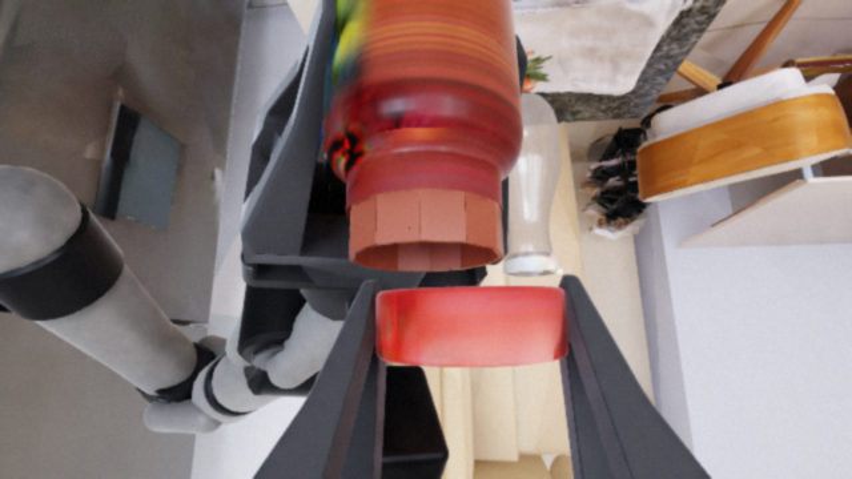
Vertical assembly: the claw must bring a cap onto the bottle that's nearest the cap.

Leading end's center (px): (468, 289)
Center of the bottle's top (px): (425, 259)
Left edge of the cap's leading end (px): (376, 291)
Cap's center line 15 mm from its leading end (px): (470, 350)
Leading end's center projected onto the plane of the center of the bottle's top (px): (467, 256)
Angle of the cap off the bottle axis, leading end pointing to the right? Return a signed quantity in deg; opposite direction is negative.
0
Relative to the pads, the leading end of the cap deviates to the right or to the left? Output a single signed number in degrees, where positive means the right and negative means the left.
0
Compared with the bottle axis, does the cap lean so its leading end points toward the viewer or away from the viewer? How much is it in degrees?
Toward, 6 degrees
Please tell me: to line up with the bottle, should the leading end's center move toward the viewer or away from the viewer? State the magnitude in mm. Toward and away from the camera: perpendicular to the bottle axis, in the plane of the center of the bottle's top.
Away, 2.5 mm
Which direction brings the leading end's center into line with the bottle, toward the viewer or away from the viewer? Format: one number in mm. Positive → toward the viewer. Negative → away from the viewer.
-2.5
